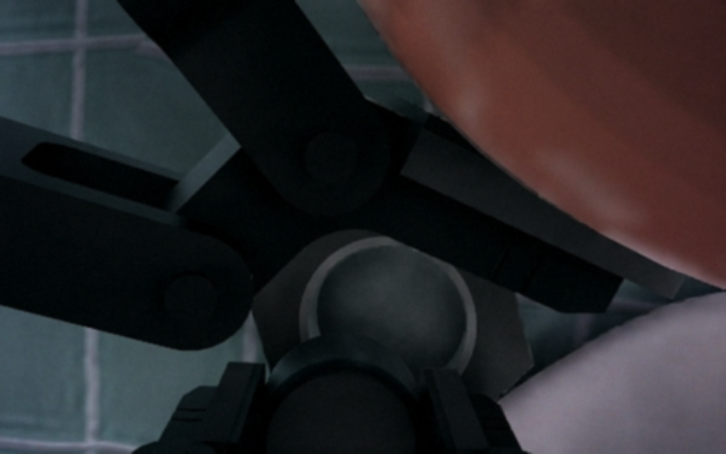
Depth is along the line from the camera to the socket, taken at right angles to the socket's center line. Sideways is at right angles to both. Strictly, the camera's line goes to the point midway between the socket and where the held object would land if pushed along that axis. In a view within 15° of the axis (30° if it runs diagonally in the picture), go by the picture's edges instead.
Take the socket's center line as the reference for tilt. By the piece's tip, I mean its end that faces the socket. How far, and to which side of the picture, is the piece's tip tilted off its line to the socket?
9° to the left
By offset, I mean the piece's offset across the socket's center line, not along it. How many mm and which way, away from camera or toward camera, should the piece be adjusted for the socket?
17.7 mm toward the camera.
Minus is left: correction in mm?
2.0 mm
